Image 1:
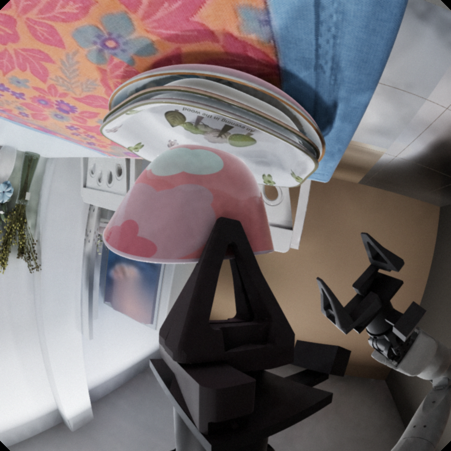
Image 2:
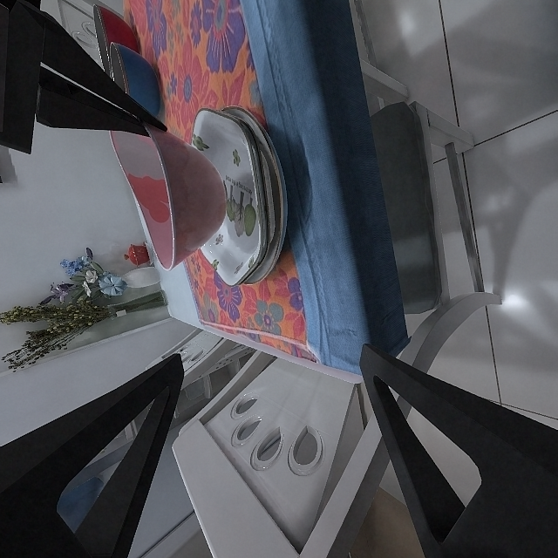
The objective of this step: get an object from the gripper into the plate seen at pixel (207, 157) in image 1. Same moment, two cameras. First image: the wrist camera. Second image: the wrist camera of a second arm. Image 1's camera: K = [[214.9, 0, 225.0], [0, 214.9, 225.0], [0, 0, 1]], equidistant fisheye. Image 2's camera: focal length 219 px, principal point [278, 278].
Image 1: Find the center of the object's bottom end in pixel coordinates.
[207, 158]
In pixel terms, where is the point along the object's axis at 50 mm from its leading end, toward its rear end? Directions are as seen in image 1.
[195, 214]
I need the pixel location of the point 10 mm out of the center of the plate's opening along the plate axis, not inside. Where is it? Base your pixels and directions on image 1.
[204, 167]
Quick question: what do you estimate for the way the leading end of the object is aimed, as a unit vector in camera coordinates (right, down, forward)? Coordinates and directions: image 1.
[0.20, -0.98, -0.03]
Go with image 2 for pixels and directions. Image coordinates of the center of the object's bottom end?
[212, 197]
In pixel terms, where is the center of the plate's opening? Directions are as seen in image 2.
[216, 206]
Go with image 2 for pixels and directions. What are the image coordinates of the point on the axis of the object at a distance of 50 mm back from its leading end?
[167, 198]
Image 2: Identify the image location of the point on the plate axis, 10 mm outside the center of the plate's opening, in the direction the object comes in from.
[208, 207]
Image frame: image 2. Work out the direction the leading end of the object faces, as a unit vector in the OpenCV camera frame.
[0.77, -0.25, 0.59]
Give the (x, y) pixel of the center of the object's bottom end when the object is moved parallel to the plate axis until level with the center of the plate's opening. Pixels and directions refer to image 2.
[215, 197]
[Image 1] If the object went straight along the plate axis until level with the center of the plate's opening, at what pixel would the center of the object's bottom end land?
[208, 154]
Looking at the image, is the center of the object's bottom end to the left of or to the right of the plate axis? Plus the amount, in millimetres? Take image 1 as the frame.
0 mm
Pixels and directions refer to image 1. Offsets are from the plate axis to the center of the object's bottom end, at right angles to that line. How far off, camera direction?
11 mm too close to the camera.
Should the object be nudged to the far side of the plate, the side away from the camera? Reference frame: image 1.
Yes
